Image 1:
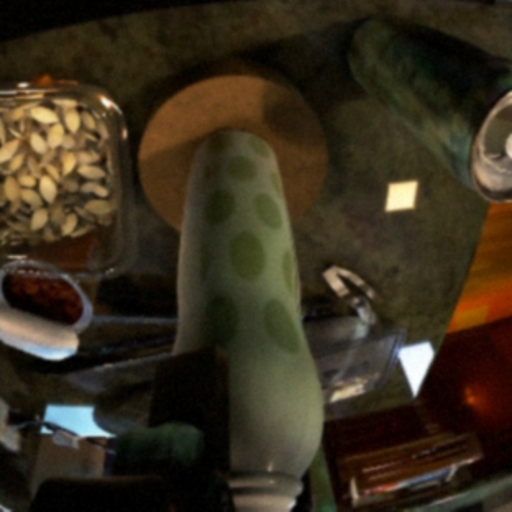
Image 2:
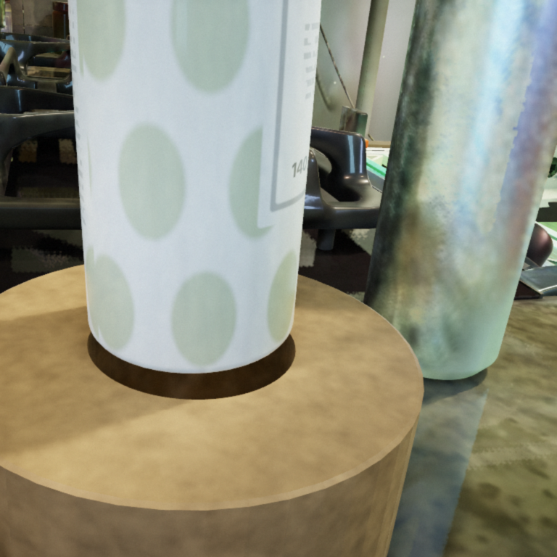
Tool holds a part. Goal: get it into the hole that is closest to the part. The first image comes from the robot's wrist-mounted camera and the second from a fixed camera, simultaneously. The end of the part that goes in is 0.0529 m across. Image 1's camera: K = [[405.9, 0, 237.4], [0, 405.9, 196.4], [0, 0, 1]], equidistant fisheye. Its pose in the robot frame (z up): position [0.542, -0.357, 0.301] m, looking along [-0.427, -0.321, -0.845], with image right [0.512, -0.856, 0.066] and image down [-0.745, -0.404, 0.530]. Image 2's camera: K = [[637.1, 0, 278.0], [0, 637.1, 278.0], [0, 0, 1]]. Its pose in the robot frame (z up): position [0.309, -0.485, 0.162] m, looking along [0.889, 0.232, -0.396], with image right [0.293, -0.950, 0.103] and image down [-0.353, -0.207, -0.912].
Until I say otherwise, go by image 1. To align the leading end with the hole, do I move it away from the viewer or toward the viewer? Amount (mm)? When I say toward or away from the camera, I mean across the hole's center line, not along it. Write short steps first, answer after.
Image 1: leading end at x=234, y=167, hole at x=234, y=169
Image 2: leading end at x=193, y=320, hole at x=194, y=340
Let g be the gap along the axis, d the offset away from image 1's camera, and s the offset to the right in image 1
s ≈ 0.2 mm
In image 1 it looks -0.8 mm out along the axis: 0.47 g + 0.88 d = -0.8
In image 2 it looks 5.1 mm out along the axis: 0.87 g - 0.48 d + 0.12 s = 5.1
Solving: g = 4.1 mm, d = -3.1 mm
So: away, 3.1 mm
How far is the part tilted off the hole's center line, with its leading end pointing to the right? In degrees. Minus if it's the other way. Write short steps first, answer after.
Leading end at x=234, y=167
50 mm back along its center line: x=235, y=217
If it were straight, that would be at x=240, y=214
The difference has a component of 4.6 px to the left
At about 1.98 px/mm, that's 4.6 / 1.98 = 2.3 mm
Its back end leans asin(2.3 / 50) = 3° that way, so its leading end points to the right
So: +3
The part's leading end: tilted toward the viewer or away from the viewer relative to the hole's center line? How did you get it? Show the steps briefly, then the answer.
If it were straight, the part would be seen about 28° from end-on
It's seen about 30° from end-on
Its back end leans 30 - 28 = 2° away from the viewer, so its leading end points toward the viewer
So: toward
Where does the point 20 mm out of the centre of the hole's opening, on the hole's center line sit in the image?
x=236, y=185
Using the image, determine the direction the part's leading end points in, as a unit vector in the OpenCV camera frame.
[-0.02, -0.56, 0.83]
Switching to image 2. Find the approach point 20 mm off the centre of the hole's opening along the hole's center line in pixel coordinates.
x=198, y=270
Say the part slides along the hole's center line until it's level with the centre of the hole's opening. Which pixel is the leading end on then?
x=192, y=334
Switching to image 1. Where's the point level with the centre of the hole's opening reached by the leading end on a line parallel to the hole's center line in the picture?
x=233, y=164
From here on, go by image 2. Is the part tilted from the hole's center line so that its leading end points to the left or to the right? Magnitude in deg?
right, 2°
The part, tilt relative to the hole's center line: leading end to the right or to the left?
right
